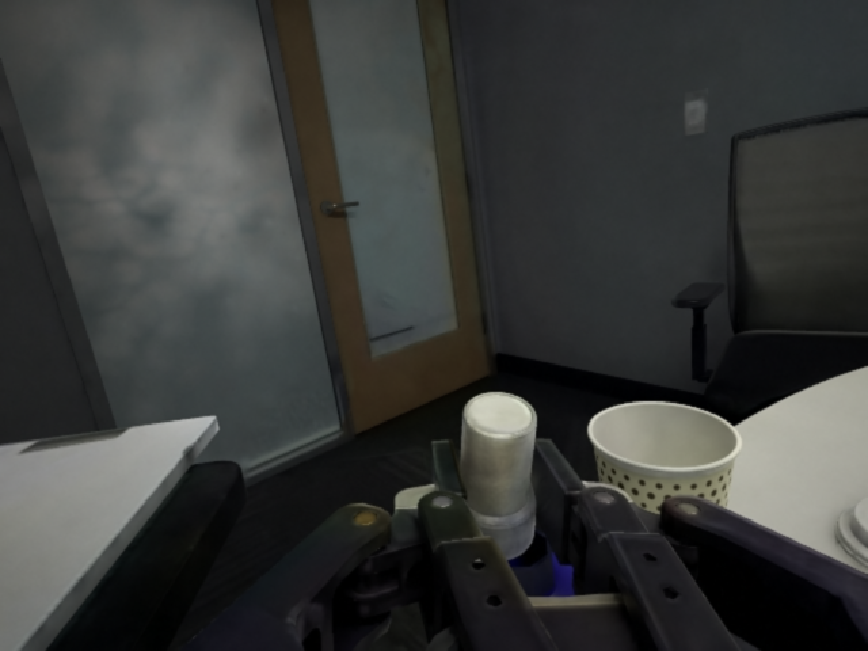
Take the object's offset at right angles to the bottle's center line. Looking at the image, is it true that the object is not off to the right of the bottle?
Yes
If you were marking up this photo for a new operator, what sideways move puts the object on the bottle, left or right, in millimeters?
Right, 8.1 mm
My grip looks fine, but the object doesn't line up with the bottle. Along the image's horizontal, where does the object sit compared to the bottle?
To the left of it.
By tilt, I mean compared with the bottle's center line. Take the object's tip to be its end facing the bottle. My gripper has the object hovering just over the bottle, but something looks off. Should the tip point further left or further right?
Further right.
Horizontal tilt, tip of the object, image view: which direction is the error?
Left
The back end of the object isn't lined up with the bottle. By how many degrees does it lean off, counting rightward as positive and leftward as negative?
+8.9°
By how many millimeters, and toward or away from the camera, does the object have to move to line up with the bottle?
2.4 mm toward the camera.
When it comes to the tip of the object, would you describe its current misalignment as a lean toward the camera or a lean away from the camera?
Away
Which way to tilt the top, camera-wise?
Away from the camera.
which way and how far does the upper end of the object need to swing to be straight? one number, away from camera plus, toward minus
+14.0°
